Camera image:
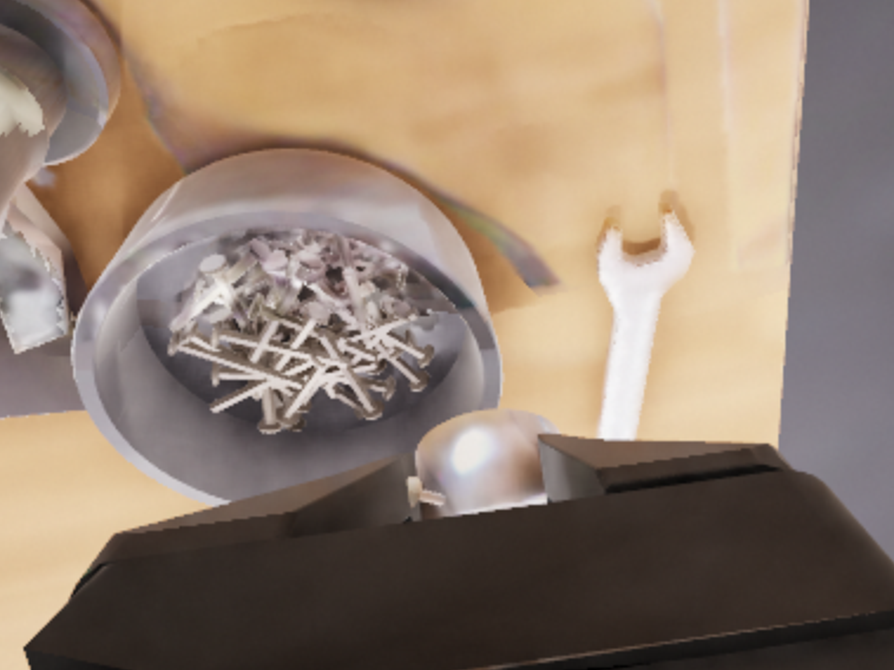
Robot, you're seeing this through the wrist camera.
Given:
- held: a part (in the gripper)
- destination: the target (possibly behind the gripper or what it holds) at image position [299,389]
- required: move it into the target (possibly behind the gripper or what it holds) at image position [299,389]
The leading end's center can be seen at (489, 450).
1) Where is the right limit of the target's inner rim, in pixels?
(485, 390)
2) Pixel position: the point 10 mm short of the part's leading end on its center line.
(493, 495)
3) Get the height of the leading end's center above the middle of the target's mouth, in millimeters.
6.7
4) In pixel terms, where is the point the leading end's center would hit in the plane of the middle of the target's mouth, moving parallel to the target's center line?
(486, 425)
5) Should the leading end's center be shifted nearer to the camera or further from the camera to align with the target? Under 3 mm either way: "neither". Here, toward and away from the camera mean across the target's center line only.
nearer
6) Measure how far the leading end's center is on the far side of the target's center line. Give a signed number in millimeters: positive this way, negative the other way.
9.8
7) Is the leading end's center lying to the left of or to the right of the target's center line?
right
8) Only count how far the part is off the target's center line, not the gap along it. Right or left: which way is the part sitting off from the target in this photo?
right
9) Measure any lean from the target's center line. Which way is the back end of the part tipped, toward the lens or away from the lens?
Away from the lens
